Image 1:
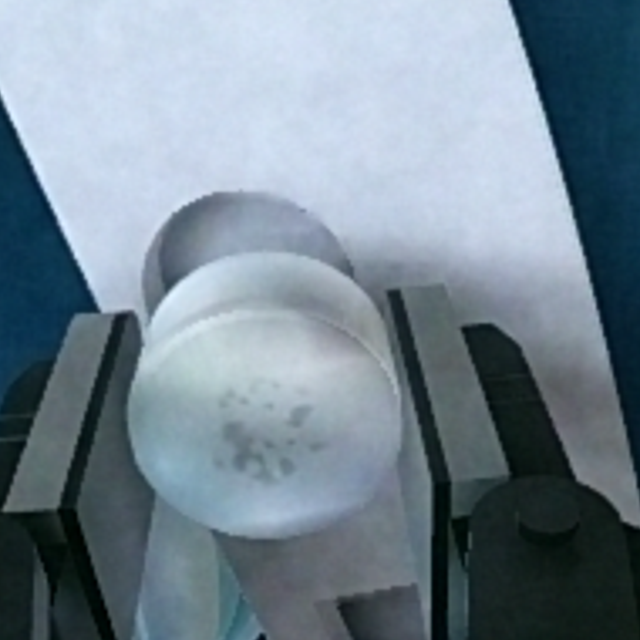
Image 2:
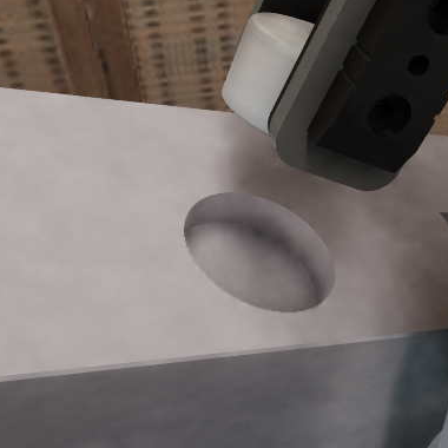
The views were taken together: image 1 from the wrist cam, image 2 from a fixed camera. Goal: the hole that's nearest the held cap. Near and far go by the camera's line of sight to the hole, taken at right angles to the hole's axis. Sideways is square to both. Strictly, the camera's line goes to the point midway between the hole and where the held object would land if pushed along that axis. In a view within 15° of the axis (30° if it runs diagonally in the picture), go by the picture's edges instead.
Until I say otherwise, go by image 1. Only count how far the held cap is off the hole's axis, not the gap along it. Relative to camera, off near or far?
Near
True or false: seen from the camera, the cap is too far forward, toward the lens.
True
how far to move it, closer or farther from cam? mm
farther, 6 mm
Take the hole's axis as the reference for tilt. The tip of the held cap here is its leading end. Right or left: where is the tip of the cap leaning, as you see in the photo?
left
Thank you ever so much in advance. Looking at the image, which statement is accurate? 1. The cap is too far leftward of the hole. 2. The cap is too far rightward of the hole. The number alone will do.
2
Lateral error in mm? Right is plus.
6 mm
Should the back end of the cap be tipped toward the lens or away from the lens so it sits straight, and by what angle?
Away from the lens, 4°
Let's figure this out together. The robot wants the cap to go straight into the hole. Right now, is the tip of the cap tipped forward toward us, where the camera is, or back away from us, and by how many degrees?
Back away from us, 4 degrees.
